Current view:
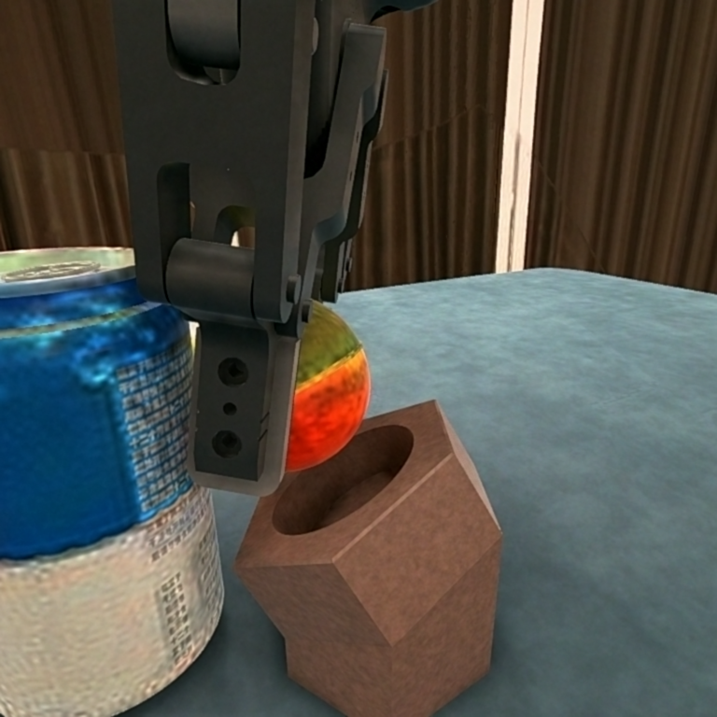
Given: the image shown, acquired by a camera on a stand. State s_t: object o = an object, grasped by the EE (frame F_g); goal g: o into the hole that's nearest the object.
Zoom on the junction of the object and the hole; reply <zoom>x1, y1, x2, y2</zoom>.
<zoom>180, 300, 480, 600</zoom>
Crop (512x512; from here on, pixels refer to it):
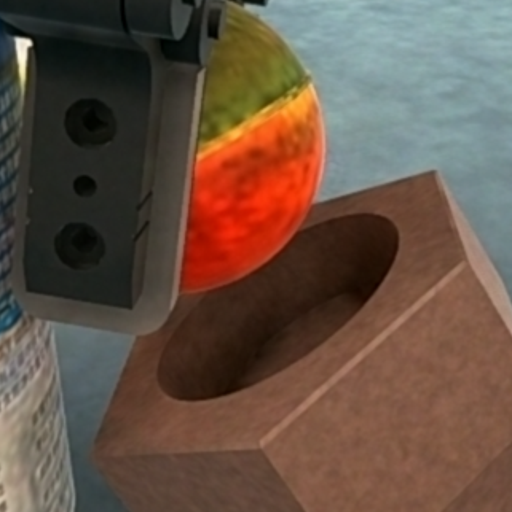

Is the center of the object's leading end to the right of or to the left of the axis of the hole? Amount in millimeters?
1.7 mm left

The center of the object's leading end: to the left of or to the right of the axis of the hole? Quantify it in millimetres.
1.7 mm left

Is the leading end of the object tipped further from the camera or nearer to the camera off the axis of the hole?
nearer

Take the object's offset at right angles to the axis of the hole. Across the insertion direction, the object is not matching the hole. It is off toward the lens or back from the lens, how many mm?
Back from the lens, 6.0 mm.

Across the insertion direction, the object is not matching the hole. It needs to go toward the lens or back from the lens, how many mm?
Toward the lens, 6.0 mm.
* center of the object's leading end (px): [243, 268]
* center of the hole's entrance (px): [276, 298]
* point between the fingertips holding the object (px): [146, 216]
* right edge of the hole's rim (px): [389, 219]
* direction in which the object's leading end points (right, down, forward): [0.44, 0.88, 0.15]
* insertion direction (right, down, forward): [0.51, 0.83, 0.22]
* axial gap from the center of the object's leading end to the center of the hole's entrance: 5.2 mm
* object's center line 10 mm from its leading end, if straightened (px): [212, 221]
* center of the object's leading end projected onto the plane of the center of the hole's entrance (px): [260, 292]
